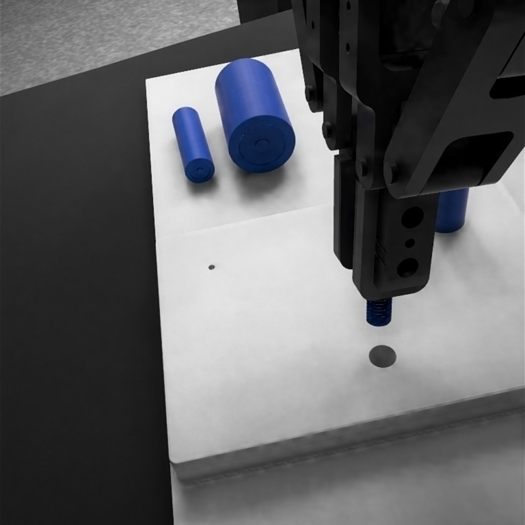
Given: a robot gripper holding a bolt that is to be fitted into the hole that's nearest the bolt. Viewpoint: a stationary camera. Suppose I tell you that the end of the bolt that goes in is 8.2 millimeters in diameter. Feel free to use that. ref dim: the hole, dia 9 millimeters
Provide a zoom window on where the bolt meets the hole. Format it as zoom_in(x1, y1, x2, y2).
zoom_in(330, 290, 430, 390)
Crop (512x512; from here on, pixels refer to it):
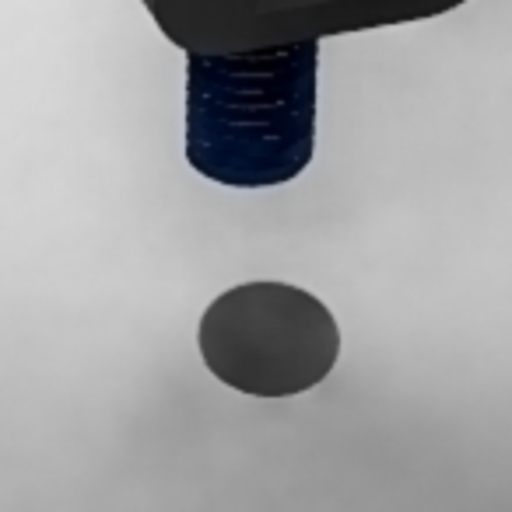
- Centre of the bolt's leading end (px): (249,153)
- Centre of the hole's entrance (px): (268,337)
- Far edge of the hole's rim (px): (269,282)
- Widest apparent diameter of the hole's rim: 138 px
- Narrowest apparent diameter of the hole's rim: 111 px
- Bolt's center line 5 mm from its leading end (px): (251,92)
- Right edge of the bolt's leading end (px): (314,156)
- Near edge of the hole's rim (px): (267,394)
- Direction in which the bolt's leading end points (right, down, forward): [0.08, 0.84, 0.54]
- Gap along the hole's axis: 11.1 mm

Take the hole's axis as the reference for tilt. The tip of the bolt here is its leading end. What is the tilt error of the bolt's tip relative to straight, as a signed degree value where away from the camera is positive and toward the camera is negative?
-13.4°

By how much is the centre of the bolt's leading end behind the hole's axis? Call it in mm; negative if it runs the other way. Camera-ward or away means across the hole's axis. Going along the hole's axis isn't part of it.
6.8

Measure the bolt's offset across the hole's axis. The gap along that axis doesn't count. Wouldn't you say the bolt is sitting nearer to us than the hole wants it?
No
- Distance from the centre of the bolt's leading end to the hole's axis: 6.9 mm
